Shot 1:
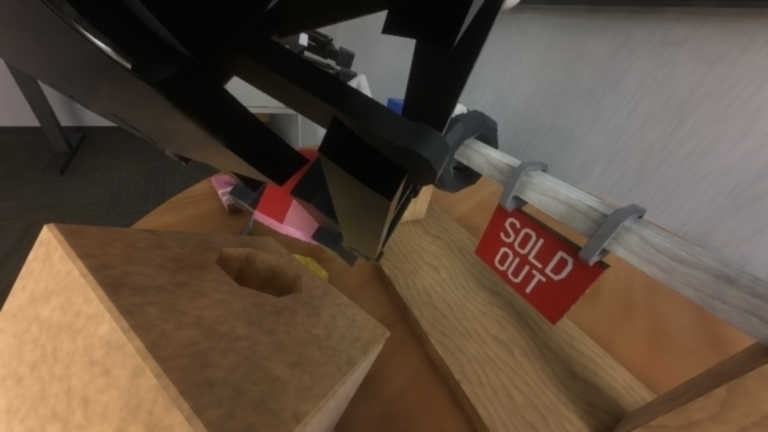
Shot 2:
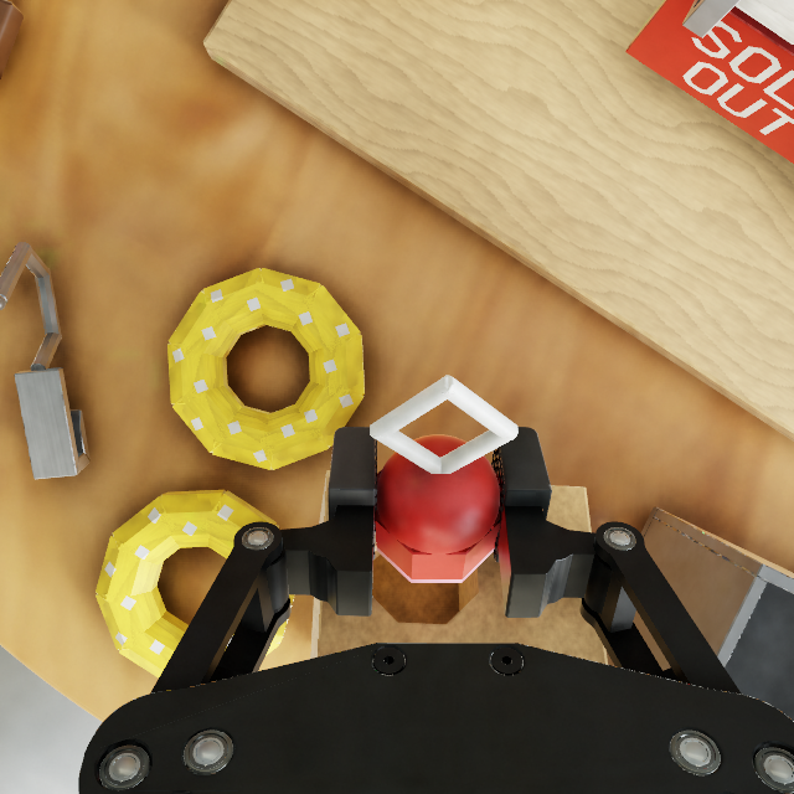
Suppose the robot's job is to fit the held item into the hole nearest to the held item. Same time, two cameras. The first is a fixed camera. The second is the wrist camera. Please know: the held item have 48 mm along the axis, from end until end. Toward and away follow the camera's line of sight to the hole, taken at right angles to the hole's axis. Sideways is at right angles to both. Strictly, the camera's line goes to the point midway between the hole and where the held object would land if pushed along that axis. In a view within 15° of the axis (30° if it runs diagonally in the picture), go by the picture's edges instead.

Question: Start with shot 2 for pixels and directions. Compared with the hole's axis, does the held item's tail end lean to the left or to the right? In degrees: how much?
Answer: Left, 7.5 deg
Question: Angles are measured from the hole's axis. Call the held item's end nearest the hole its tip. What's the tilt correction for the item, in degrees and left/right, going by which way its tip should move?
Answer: 7.5° left
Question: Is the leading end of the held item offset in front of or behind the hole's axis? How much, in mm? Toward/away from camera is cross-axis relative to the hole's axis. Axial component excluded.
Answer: Behind, 2.4 mm
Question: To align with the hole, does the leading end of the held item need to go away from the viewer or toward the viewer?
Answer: Toward
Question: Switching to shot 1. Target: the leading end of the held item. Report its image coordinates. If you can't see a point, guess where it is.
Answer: (293, 229)
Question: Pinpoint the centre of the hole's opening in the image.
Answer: (263, 269)
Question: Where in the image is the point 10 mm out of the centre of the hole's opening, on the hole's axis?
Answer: (280, 239)
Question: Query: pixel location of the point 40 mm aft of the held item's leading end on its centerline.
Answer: (351, 102)
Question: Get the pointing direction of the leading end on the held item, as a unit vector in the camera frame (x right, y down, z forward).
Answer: [-0.41, 0.91, -0.02]
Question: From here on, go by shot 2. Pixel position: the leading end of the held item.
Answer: (434, 528)
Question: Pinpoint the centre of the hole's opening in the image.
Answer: (421, 567)
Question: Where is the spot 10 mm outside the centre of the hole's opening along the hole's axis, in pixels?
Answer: (429, 547)
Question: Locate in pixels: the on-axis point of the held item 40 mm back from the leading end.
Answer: (445, 413)
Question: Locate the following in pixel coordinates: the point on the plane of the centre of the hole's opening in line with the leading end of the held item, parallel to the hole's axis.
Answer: (423, 556)
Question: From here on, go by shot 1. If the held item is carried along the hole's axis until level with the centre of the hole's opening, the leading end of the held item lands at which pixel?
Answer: (270, 270)
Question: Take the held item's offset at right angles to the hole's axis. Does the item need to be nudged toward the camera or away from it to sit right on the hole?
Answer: Toward it
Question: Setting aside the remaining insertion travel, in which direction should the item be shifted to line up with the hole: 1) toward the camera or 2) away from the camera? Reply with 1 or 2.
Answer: 1
